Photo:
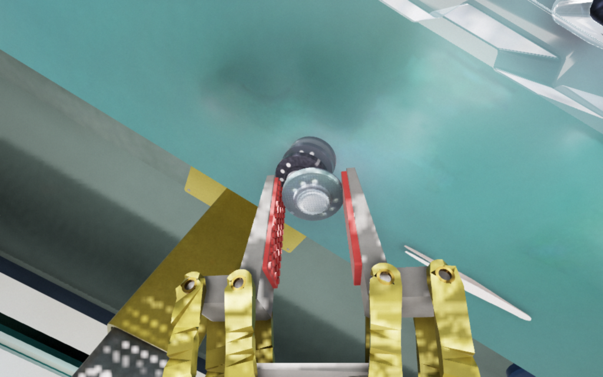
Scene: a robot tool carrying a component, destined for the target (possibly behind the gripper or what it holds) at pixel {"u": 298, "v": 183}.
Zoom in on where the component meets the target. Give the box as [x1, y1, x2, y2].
[270, 130, 370, 230]
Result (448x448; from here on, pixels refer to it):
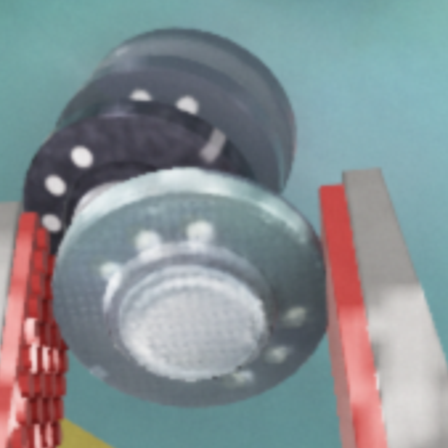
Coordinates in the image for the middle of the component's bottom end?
(190, 283)
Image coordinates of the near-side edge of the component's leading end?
(239, 173)
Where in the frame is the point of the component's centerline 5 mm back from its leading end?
(190, 306)
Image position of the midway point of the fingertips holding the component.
(188, 262)
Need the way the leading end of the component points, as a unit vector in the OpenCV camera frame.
[0.06, -0.59, 0.80]
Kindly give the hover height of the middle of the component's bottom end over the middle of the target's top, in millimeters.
10.4
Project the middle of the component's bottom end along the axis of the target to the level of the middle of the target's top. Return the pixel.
(206, 240)
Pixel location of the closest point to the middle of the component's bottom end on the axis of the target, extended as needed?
(109, 284)
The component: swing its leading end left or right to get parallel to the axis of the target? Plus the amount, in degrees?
11.0 deg right
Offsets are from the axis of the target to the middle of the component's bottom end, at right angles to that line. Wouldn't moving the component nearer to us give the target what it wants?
No
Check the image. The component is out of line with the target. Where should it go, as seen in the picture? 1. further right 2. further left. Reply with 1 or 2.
2
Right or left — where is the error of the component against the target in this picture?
Right
